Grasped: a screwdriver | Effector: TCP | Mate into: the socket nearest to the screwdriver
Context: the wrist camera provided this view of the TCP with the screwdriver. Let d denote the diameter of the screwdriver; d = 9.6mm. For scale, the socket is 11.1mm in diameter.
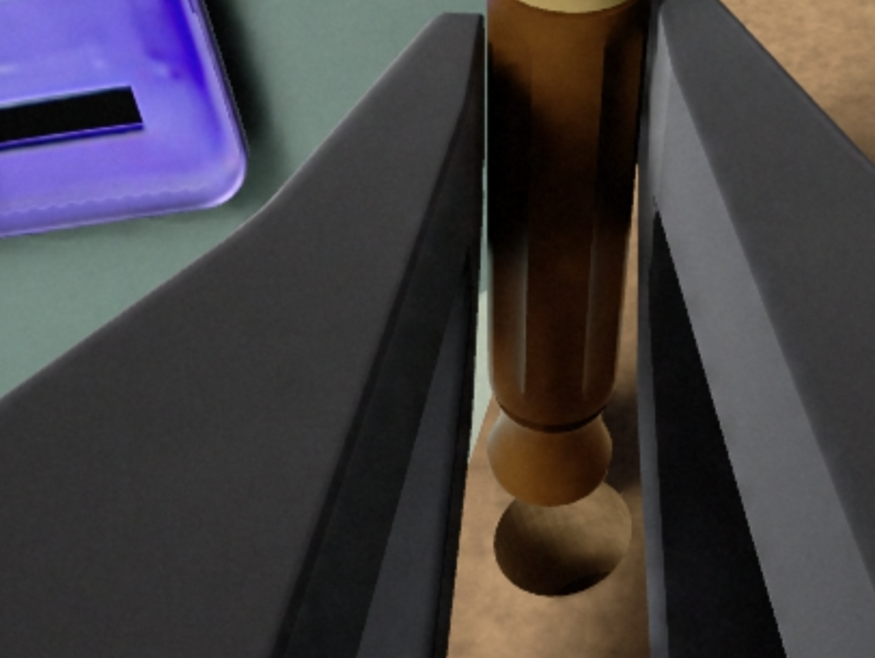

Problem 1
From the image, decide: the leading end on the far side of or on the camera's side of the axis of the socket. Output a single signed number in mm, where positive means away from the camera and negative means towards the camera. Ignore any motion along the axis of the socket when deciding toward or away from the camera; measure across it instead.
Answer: 3

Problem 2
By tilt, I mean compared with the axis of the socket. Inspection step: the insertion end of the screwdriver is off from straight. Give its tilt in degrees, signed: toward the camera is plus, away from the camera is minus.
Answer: -5°

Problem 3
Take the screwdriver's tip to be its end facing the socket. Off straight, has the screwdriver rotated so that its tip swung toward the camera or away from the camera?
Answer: Away from the camera

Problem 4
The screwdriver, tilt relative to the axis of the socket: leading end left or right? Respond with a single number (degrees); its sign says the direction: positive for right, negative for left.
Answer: -14

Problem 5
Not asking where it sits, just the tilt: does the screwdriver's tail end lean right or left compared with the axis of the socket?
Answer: Right

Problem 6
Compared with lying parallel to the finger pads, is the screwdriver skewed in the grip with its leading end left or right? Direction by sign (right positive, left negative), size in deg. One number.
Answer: 0
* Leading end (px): x=549, y=458
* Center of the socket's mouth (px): x=562, y=534
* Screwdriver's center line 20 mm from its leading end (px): x=556, y=285
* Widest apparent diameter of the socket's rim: 142 px
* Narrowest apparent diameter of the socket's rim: 117 px
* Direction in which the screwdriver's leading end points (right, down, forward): [-0.03, 0.70, 0.71]
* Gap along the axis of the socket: 6 mm
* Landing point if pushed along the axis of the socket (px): x=565, y=500
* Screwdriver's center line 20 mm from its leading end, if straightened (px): x=483, y=289
